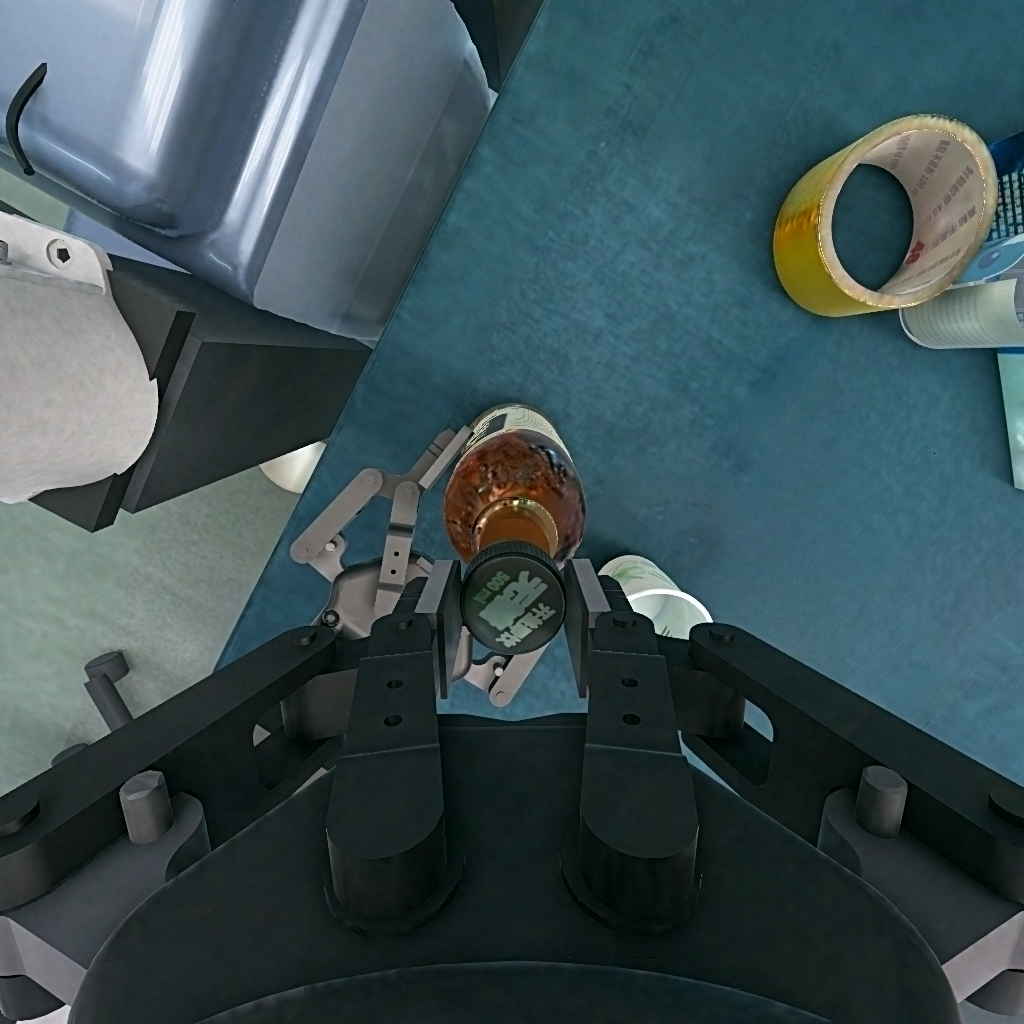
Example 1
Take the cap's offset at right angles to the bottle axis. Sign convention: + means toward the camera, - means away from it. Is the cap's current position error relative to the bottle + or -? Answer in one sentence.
The error is -.
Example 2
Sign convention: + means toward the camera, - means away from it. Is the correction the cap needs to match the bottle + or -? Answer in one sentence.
The correction is +.
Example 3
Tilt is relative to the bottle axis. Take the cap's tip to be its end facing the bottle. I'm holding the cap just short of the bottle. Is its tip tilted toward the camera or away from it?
Away from the camera.
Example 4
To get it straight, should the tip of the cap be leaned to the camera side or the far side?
Lean it 7° to the camera side.
